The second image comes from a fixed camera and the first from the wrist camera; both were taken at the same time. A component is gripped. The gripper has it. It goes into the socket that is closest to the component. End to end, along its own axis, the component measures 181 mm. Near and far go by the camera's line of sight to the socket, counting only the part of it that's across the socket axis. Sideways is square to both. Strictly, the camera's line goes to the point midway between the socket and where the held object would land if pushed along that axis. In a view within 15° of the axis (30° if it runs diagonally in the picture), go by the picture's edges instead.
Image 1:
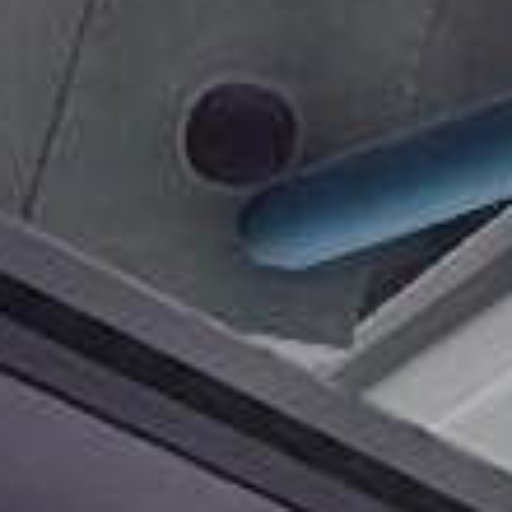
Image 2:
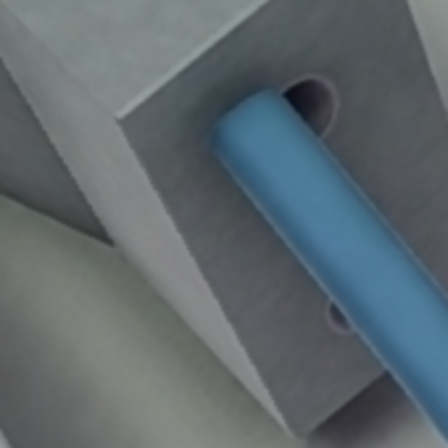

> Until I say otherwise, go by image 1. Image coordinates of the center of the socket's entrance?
(241, 134)
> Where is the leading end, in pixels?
(279, 227)
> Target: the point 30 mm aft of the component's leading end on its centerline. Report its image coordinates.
(490, 152)
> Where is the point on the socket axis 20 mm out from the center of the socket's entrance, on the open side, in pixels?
(352, 90)
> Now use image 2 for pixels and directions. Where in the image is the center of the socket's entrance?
(291, 124)
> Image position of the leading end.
(245, 120)
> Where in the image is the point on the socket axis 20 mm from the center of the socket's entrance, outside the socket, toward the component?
(433, 259)
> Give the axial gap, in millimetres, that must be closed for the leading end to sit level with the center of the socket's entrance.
1.9 mm
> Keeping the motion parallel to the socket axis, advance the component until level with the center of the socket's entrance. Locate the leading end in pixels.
(232, 108)
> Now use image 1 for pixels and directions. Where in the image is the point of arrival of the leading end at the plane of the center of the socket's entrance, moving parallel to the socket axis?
(269, 230)
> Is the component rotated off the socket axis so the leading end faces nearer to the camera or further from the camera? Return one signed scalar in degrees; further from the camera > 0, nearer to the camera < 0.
-6
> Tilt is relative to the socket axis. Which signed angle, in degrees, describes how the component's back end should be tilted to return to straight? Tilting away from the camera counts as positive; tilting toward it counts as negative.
-6°
